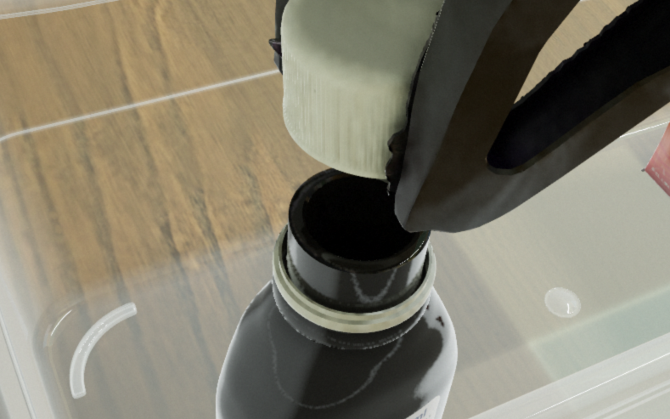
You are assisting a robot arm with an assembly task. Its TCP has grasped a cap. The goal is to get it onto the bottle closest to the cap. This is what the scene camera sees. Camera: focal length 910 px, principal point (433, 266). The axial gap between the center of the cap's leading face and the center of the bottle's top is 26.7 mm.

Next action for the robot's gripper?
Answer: Tilt the cap's tail end 5 degrees right and 4 degrees toward the camera, pivoting on its bottom. Move the cap 1.7 mm left and 2.8 mm away from the camera. Then slide it straight on.
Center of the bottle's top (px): (361, 214)
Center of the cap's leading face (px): (386, 110)
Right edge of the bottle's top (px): (432, 225)
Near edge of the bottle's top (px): (352, 271)
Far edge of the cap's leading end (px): (395, 51)
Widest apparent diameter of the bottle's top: 144 px
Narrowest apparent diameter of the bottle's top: 108 px
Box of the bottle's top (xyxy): [288, 162, 432, 272]
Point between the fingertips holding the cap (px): (370, 153)
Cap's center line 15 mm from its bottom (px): (390, 20)
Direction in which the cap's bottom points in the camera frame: [-0.07, 0.67, 0.74]
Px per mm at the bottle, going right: 5.9
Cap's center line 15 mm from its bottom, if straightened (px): (399, 26)
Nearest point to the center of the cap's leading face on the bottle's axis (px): (377, 95)
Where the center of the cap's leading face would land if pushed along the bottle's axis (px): (369, 228)
